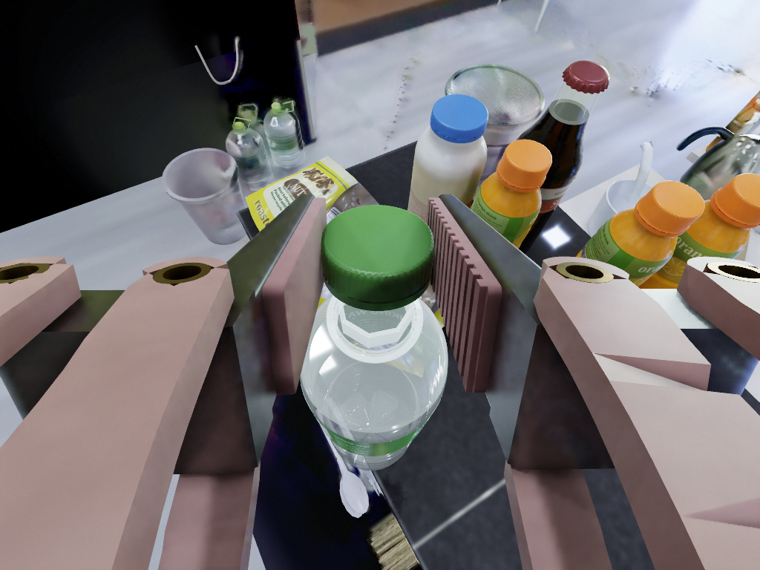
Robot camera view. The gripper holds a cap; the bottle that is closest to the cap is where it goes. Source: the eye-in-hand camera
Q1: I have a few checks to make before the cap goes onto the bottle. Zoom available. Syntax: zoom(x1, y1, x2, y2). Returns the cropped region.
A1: zoom(250, 140, 440, 330)
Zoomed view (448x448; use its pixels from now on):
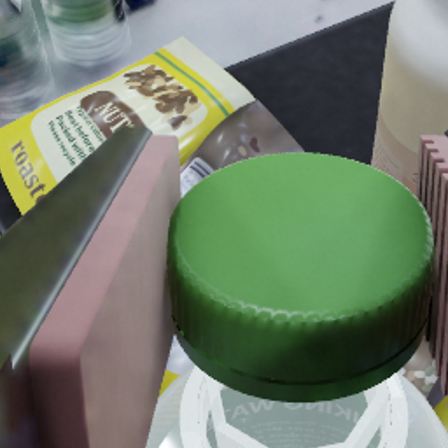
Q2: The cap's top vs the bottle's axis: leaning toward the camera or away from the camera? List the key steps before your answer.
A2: If it were straight, the cap would be seen about 32° from end-on
It's seen about 46° from end-on
Its top leans 46 - 32 = 14° away from the camera, so its leading end points toward the camera
So: Away
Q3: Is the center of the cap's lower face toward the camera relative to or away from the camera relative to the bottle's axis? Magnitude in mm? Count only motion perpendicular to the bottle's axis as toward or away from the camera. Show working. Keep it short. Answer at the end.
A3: Leading end at (299, 305), bottle at (295, 379)
Gap along the axis ≈ 14.9 mm
Pushed straight on, it lands at (297, 366)
Its miss has a component of 13.0 px away from the camera
Scale that way ≈ 6.96 px/mm
Offset = 13.0 / 6.96 = 1.9 mm
So: Away, 1.9 mm
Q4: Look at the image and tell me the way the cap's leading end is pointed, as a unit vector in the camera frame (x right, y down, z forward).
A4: [-0.02, 0.70, 0.72]
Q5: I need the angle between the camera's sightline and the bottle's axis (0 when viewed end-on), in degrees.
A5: 27°
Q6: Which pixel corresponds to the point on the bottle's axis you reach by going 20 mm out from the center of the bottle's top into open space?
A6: (298, 294)
